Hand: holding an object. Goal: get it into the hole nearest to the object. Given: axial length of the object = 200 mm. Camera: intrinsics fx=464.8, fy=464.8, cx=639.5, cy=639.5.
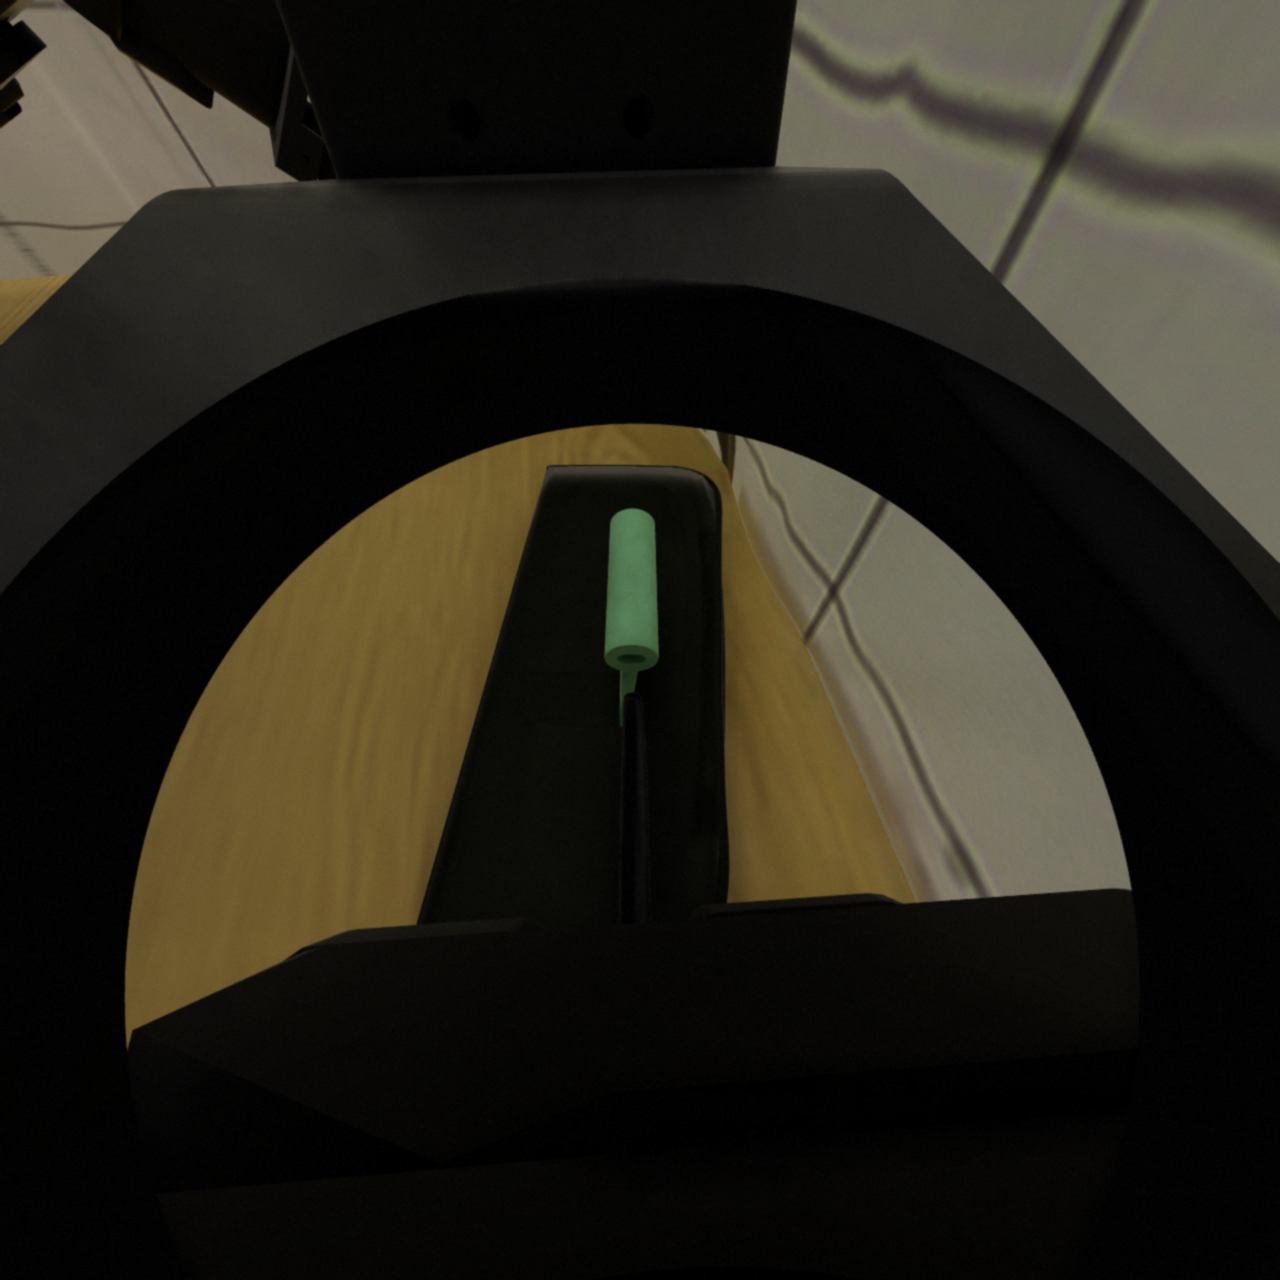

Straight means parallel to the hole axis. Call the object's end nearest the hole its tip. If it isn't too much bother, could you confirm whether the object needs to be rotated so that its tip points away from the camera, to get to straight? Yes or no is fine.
Yes
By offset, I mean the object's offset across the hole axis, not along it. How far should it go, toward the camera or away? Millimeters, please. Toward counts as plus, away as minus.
+2 mm
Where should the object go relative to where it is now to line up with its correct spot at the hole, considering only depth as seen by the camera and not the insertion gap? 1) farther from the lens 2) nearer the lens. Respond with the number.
2
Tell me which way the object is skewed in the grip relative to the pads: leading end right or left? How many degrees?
3 degrees right
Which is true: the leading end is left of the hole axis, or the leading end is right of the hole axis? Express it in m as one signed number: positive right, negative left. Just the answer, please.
0.000
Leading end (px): [632, 692]
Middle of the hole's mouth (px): [631, 658]
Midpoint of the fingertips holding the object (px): [637, 1025]
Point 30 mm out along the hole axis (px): [630, 780]
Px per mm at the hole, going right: 4.0
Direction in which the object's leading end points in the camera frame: [-0.01, -0.95, 0.30]
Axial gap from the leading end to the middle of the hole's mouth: 0.008 m
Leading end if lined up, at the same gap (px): [631, 689]
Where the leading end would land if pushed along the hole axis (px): [632, 662]
